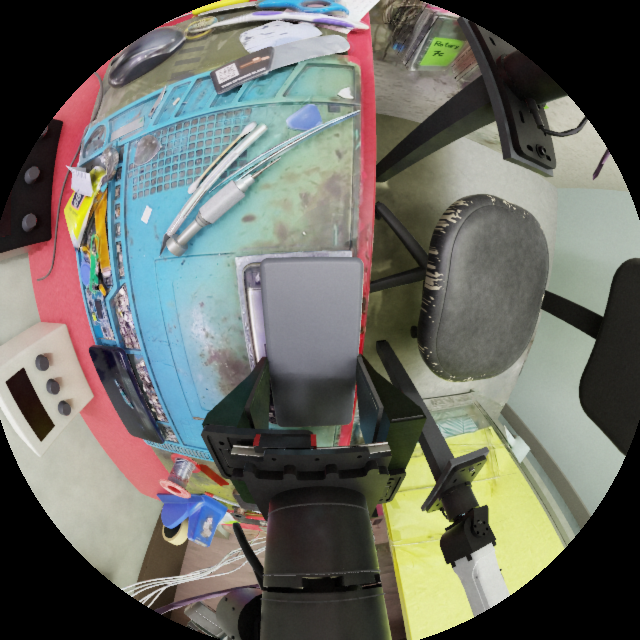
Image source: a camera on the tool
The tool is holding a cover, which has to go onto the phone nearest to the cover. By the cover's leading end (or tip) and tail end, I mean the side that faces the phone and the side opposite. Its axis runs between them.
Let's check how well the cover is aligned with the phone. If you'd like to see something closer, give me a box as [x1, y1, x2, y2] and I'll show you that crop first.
[190, 240, 420, 470]
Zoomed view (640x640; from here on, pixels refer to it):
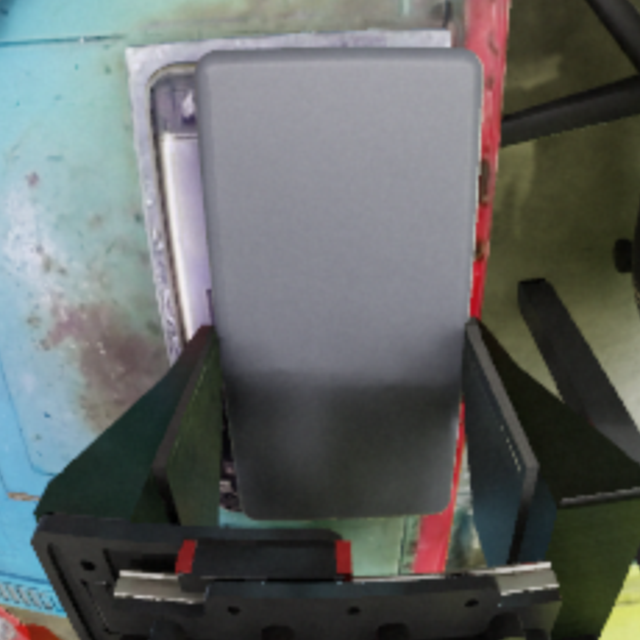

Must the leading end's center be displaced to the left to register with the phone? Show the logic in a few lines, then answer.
Leading end at (342, 327), phone at (289, 286)
Gap along the axis ≈ 5.8 mm
Pushed straight on, it lands at (342, 317)
Its miss has a component of 55.6 px to the right
Scale that way ≈ 3.47 px/mm
Offset = 55.6 / 3.47 = 16.0 mm
So: yes

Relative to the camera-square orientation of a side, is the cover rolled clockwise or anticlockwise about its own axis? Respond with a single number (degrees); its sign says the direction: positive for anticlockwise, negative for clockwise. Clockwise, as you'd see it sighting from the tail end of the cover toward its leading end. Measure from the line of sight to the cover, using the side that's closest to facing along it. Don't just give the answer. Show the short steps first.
Across its leading end, its midline runs from (216, 328) to (468, 323)
Square to the camera, that would run from (216, 330) to (468, 321)
So it's rolled about 1° clockwise
So: -1

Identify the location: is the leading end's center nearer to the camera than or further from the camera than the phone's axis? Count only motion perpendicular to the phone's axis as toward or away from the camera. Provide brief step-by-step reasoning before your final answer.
Leading end at (342, 327), phone at (289, 286)
Gap along the axis ≈ 5.8 mm
Pushed straight on, it lands at (342, 317)
Its miss has a component of 26.2 px further from the camera
Scale that way ≈ 3.03 px/mm
Offset = 26.2 / 3.03 = 8.6 mm
So: further

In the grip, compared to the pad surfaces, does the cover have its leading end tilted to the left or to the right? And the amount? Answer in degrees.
Unclear from this view: somewhere between 39° left and 11° right. I'd look again from closer, or from another side.

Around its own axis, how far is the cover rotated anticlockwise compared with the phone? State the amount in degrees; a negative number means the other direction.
-1

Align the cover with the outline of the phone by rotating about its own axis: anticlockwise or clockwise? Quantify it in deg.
1° anticlockwise

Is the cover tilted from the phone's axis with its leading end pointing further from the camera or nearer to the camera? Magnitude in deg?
1° further

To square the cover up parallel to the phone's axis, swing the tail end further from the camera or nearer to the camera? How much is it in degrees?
1° further
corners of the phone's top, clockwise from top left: (156, 136), (406, 127), (403, 409), (198, 411)
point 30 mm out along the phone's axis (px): (280, 343)
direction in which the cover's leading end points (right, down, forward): [-0.05, -0.35, 0.94]
